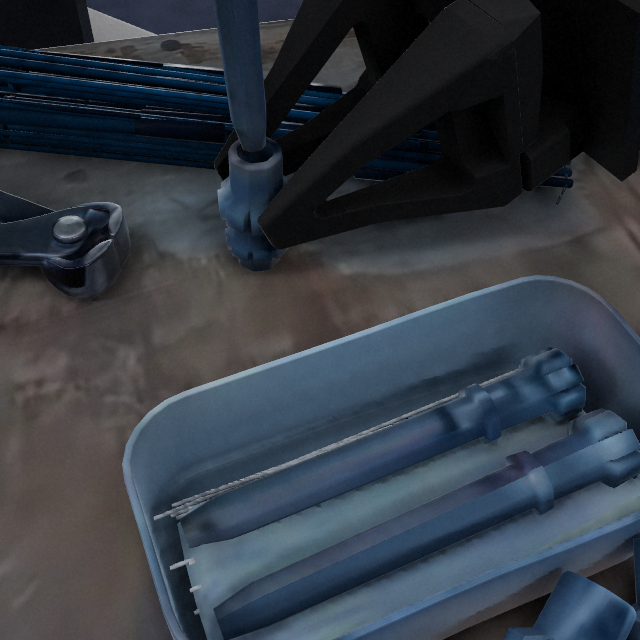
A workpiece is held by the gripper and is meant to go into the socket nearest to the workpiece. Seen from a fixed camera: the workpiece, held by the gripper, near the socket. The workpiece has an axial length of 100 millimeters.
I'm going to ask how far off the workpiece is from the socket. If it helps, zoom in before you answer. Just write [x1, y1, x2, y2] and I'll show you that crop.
[160, 10, 340, 190]
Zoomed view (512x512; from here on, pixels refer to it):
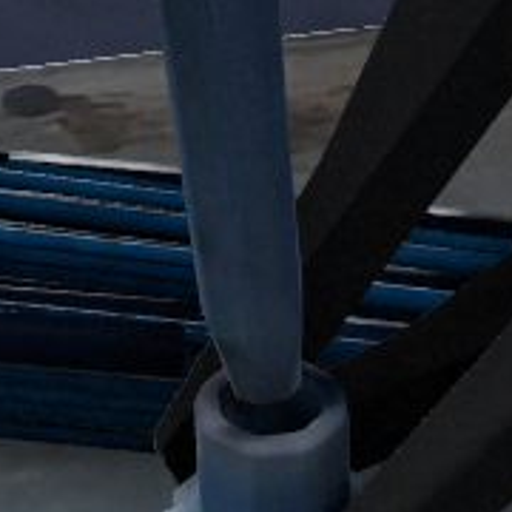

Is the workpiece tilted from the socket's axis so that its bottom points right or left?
right

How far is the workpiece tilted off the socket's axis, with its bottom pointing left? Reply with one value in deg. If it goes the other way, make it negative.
-3.9

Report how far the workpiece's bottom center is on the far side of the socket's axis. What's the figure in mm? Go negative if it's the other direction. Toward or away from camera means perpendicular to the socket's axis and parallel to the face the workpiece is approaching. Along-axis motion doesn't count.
0

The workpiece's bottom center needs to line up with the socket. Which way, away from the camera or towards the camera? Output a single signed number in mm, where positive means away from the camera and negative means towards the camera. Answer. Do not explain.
0
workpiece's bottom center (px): (266, 382)
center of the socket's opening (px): (271, 401)
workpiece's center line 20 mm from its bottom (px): (245, 201)
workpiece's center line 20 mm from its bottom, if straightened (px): (260, 200)
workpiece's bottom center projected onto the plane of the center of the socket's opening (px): (266, 400)
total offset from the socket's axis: 0 mm
